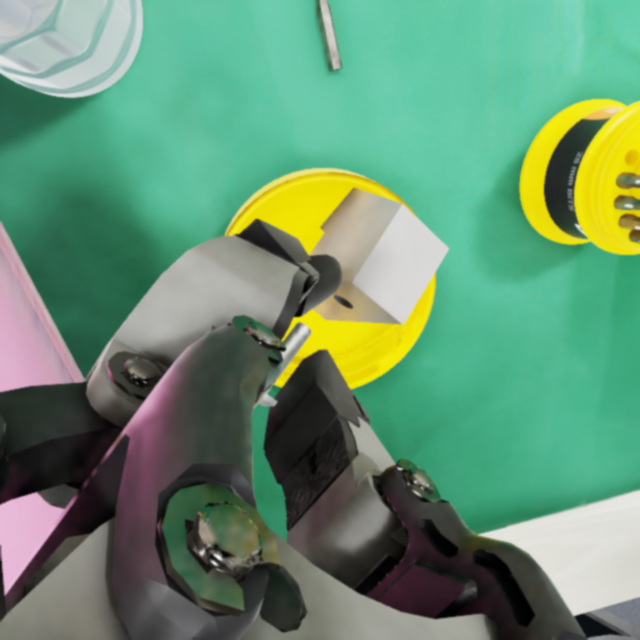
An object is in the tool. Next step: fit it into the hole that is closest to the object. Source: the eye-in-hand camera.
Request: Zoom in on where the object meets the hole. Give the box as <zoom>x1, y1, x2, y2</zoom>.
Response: <zoom>270, 230, 410, 370</zoom>
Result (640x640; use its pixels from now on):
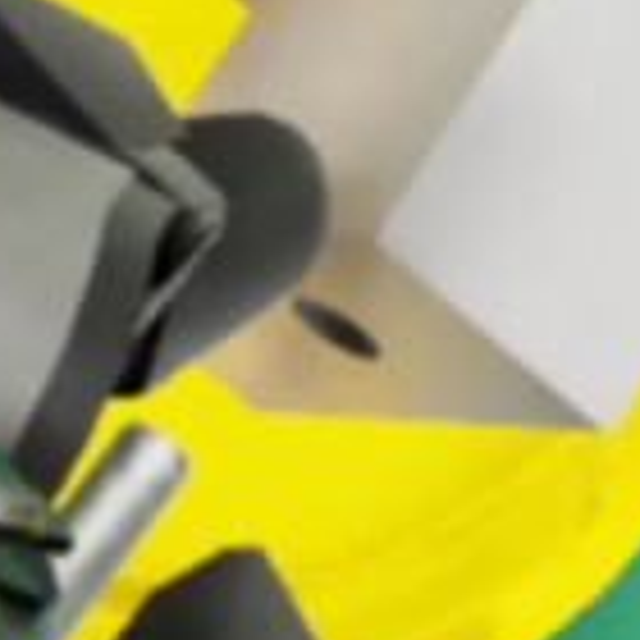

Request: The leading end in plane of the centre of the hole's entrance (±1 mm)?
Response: no
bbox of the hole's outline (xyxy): [290, 297, 381, 359]

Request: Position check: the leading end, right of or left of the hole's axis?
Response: left

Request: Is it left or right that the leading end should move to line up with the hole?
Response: right
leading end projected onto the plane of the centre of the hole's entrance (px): (269, 276)
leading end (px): (162, 441)
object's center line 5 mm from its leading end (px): (110, 510)

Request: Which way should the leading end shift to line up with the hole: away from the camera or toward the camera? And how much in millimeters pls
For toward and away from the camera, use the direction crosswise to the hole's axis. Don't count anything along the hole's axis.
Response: away, 1.9 mm
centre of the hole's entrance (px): (335, 329)
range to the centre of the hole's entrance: 12.6 cm
